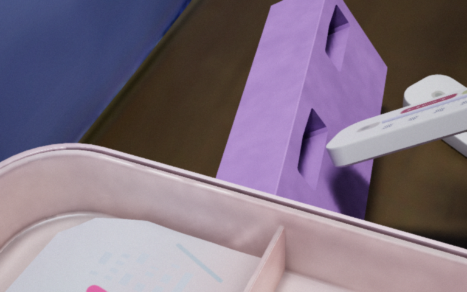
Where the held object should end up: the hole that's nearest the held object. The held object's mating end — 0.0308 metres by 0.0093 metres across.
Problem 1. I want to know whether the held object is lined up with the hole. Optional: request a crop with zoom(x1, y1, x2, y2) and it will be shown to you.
zoom(227, 30, 467, 270)
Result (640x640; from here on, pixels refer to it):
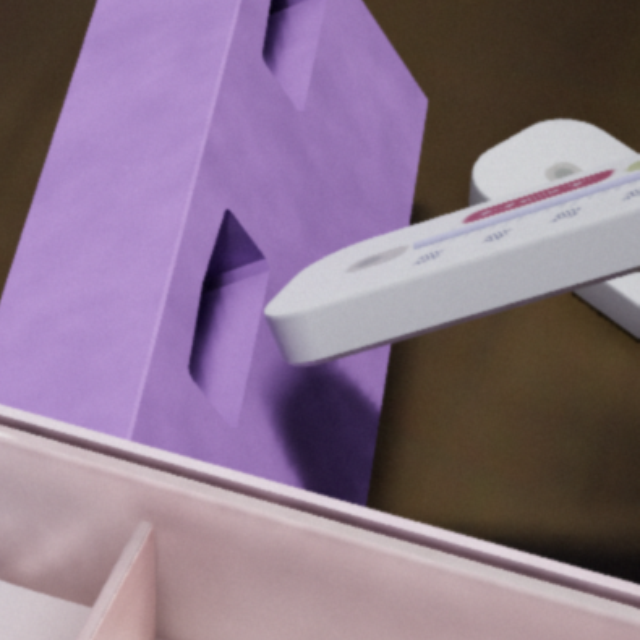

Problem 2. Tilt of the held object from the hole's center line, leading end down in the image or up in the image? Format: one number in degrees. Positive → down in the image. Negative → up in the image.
-1

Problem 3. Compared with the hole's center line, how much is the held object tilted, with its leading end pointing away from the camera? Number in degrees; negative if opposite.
-1

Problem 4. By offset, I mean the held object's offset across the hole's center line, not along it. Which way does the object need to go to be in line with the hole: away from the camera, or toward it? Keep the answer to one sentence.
It needs to go toward the camera.

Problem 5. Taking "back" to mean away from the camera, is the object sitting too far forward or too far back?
too far back

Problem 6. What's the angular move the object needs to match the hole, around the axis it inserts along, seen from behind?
24 degrees counterclockwise

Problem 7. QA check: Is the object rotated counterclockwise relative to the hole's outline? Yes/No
No

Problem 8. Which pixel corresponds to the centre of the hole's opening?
(228, 313)

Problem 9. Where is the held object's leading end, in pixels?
(288, 317)

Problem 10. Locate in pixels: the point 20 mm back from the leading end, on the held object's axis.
(414, 278)

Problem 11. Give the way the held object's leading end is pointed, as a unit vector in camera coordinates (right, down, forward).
[-0.82, 0.27, 0.51]

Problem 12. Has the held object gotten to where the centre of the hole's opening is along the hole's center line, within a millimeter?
no

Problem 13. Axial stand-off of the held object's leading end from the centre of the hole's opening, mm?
8 mm

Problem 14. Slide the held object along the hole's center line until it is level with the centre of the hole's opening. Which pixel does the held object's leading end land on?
(240, 333)

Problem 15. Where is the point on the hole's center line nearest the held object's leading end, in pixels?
(277, 297)
